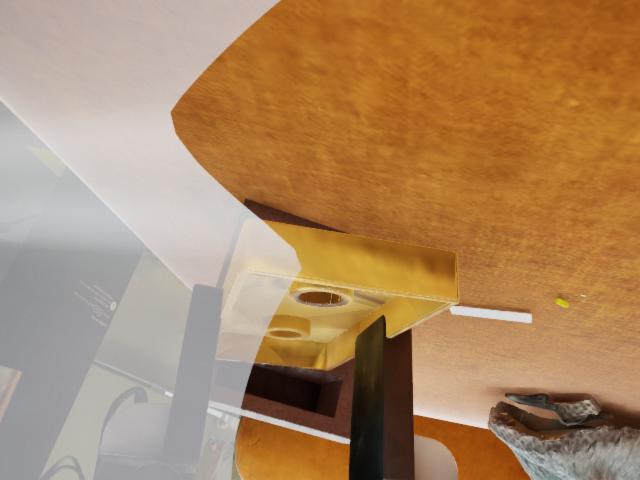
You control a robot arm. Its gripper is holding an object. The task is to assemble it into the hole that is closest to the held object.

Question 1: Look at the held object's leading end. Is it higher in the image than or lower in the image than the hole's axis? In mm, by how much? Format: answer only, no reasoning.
8.0 mm higher
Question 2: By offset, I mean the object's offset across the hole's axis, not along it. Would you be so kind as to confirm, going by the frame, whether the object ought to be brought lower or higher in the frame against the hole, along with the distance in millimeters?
Lower, 8.0 mm
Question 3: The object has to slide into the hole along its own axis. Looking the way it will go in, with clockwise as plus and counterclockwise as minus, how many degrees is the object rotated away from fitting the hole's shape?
-10°
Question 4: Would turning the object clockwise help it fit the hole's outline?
Yes.
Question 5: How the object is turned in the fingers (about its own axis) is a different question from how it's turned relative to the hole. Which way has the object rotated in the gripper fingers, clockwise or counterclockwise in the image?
Counterclockwise
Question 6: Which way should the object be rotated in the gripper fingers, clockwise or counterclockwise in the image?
Clockwise
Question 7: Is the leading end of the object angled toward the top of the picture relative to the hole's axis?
no
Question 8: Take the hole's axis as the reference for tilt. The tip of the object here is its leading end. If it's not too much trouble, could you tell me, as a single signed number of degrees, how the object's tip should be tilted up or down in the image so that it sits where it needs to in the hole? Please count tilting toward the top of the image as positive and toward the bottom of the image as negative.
+3°
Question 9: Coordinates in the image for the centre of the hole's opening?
(280, 381)
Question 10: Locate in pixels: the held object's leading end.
(270, 349)
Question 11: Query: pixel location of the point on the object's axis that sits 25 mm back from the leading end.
(285, 333)
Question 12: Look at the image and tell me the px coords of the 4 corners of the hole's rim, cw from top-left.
(226, 344), (343, 378), (334, 418), (213, 383)
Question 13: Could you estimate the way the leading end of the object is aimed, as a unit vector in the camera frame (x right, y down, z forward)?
[-0.25, 0.36, 0.90]
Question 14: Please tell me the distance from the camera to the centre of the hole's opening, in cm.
20.0 cm
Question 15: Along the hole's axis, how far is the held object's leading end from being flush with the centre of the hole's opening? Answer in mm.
Hard to tell when looking along the axis: about 11 to 32 mm. A side view would settle it.
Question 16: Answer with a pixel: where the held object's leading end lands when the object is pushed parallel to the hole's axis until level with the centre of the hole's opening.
(259, 357)
